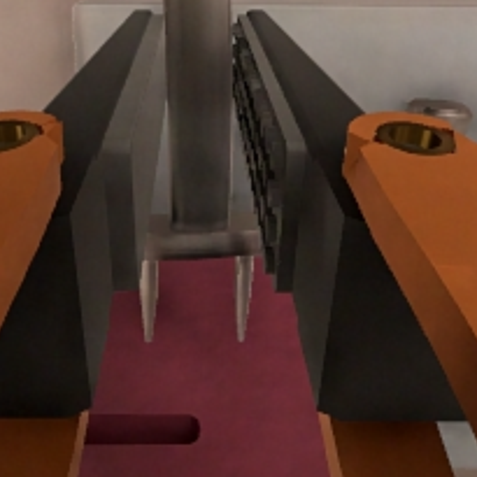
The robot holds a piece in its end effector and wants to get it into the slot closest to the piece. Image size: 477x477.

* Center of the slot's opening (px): (136, 429)
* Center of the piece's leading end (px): (194, 340)
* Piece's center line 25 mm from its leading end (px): (194, 253)
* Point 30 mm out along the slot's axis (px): (131, 328)
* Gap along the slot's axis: 9.6 mm
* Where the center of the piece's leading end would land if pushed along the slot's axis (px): (194, 368)
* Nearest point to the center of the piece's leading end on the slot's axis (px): (134, 399)
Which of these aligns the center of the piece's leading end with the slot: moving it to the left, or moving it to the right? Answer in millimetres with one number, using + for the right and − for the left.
-14.9
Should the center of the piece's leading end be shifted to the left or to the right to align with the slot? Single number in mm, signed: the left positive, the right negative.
14.9
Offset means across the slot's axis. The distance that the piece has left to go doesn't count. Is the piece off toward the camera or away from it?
away
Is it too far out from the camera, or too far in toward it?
Too far out from the camera, 15.8 mm.
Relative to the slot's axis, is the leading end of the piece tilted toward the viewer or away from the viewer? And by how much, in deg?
7° toward
